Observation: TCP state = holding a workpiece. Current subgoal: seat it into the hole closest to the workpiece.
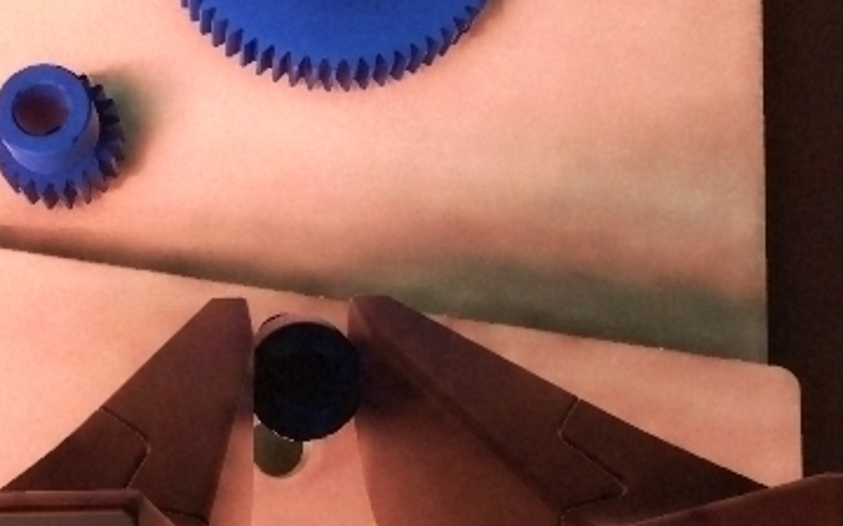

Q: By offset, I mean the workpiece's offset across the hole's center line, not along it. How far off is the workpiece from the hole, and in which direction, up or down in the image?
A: 12.6 mm up
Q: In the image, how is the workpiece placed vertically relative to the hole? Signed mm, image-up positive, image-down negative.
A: +12.6 mm
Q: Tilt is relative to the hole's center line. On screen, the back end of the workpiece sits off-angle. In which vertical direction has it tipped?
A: Down
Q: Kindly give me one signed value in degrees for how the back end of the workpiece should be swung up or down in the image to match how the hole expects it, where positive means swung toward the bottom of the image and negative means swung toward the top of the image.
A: -15.1°
